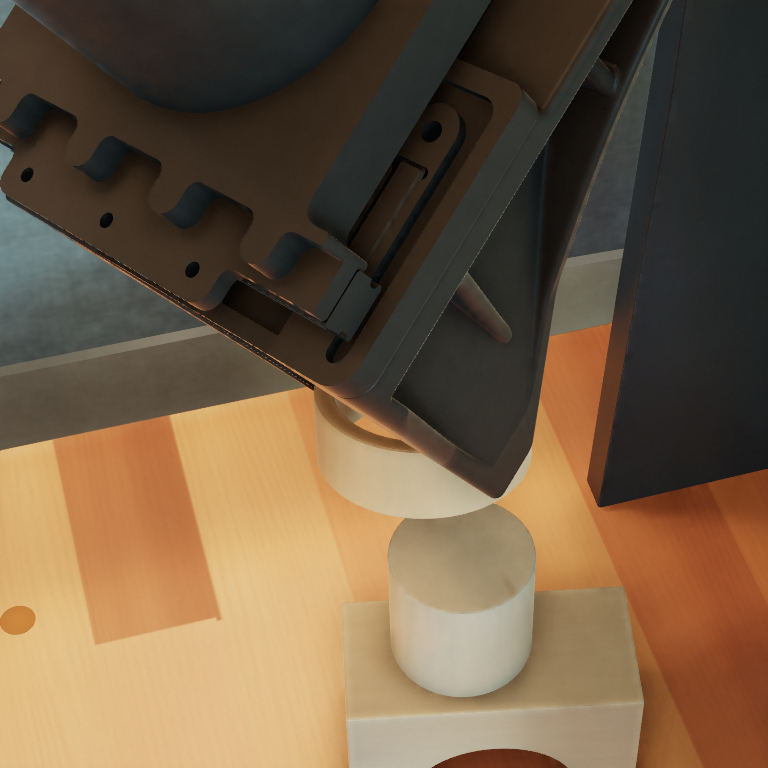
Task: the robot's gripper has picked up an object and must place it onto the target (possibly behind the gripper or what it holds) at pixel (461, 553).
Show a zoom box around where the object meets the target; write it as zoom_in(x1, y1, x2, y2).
zoom_in(220, 310, 600, 690)
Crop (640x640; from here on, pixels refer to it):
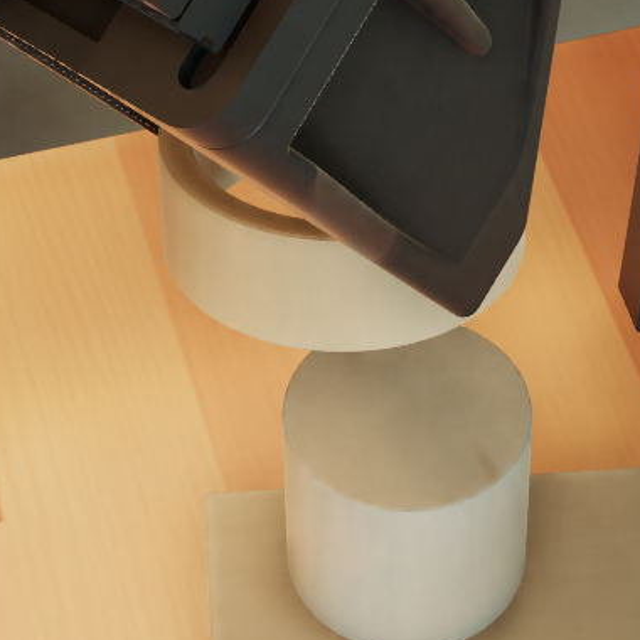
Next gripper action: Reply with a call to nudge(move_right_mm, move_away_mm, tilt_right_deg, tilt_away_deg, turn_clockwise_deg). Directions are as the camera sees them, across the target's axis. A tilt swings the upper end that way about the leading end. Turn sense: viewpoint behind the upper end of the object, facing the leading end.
nudge(7.0, -6.3, 0, -12, 0)
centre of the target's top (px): (407, 409)
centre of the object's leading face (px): (343, 241)
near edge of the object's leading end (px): (343, 354)
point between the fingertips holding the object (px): (350, 182)
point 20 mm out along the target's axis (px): (407, 297)
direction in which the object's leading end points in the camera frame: [0.02, 0.82, 0.57]
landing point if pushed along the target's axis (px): (345, 367)
